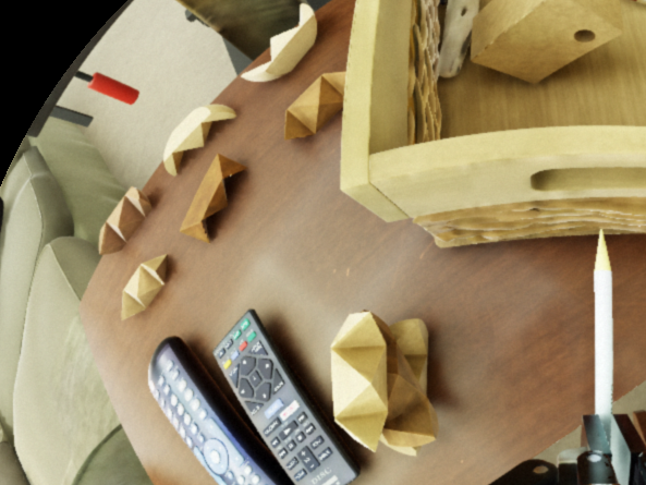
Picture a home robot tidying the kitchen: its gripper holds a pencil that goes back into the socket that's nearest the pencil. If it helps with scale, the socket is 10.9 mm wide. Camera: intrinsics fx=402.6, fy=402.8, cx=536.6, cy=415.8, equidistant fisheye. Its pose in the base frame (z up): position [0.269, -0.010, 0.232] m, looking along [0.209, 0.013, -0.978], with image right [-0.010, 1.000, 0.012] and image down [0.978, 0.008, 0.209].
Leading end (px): (601, 229)
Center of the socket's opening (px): (584, 36)
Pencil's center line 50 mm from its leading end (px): (603, 343)
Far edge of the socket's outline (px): (585, 42)
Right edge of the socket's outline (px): (595, 35)
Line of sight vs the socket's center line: 48.2 degrees
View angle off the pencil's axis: 75.2 degrees
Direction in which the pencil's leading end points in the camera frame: [-0.02, -0.98, -0.20]
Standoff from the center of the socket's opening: 111 mm
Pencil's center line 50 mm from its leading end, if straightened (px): (603, 343)
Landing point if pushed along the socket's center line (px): (588, 36)
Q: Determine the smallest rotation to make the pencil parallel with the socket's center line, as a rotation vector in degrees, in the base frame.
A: [0, 0, 0]
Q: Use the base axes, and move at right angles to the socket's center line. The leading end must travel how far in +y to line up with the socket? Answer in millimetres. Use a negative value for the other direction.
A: -2
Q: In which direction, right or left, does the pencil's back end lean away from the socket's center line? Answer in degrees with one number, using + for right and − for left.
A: +0.2
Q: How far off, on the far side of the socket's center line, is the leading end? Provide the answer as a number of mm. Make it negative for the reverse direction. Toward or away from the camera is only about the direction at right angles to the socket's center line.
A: 0
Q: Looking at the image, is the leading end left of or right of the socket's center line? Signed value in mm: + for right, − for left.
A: +2
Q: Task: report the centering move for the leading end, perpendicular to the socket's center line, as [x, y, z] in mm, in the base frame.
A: [0.1, -1.9, 0.1]
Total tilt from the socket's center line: 0.4 degrees
